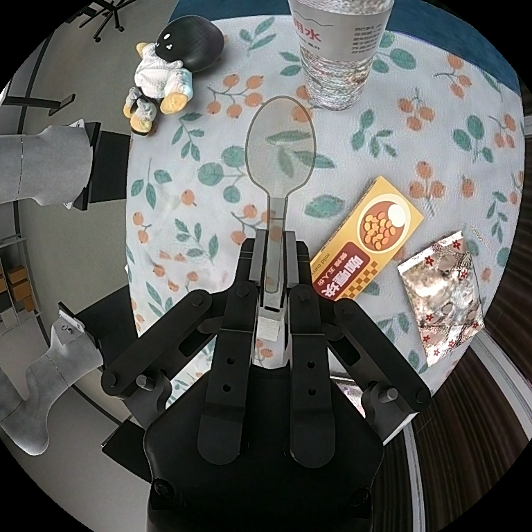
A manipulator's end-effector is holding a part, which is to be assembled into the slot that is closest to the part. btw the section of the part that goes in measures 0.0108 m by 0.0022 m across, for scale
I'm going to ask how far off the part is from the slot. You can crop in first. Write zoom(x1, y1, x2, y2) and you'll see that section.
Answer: zoom(210, 260, 310, 360)
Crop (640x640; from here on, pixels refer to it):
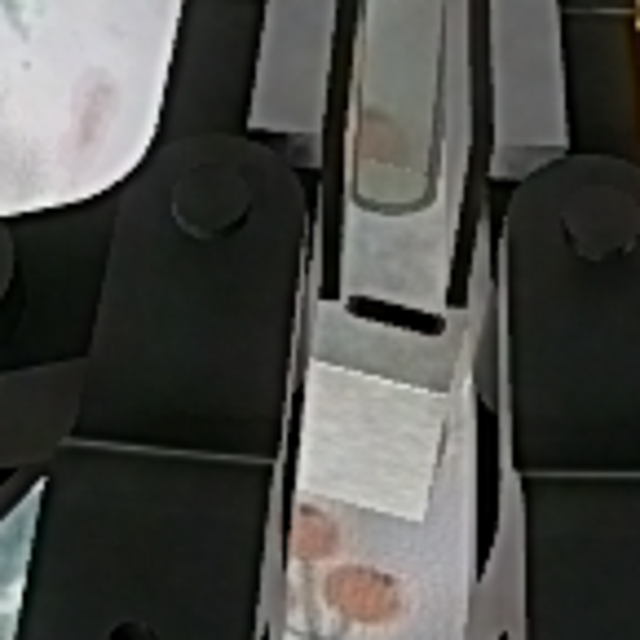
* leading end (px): [389, 212]
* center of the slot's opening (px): [395, 315]
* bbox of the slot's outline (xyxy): [354, 298, 437, 332]
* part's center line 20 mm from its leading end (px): [396, 116]
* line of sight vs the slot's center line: 28°
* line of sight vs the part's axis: 31°
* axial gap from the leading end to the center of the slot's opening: 29.3 mm
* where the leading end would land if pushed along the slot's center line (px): [379, 326]
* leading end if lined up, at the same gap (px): [408, 200]
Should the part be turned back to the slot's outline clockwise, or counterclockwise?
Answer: clockwise
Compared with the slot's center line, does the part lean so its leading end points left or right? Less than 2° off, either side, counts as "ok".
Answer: ok
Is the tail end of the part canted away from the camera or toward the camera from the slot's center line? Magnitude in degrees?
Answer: 1° toward
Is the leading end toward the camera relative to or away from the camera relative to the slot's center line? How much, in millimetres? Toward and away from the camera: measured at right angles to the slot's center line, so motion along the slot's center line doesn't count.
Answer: 1.9 mm toward
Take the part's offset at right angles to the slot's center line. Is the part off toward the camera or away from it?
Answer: toward
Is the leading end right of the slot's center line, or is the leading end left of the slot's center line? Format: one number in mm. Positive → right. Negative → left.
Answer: -2.1
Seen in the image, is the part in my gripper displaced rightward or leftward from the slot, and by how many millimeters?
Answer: Leftward, 2.1 mm
